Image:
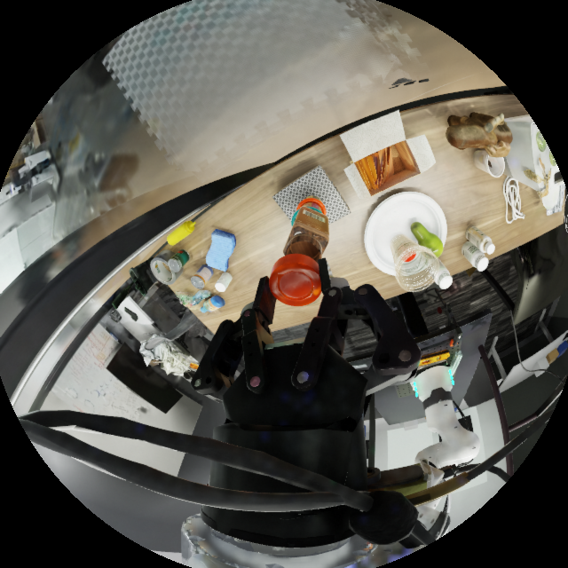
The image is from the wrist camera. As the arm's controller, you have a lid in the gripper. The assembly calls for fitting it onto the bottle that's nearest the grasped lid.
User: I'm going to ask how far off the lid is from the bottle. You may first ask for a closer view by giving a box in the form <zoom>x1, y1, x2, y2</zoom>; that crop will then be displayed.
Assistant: <zoom>250, 210, 350, 310</zoom>
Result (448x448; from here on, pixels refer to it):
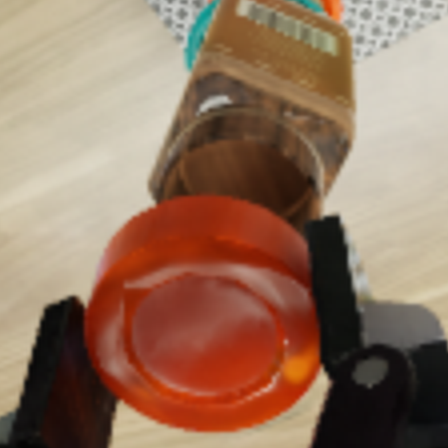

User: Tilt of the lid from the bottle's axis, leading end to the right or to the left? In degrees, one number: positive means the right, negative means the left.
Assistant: -3
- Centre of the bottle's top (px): (239,208)
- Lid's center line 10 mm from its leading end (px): (206,327)
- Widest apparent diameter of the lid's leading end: 231 px
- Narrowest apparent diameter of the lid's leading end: 193 px
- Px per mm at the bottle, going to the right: 4.5
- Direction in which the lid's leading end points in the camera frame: [0.12, -0.56, 0.82]
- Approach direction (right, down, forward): [0.17, -0.60, 0.78]
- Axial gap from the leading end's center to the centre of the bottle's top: 35.6 mm
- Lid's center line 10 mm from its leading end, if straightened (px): (203,329)
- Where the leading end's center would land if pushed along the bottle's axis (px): (229,207)
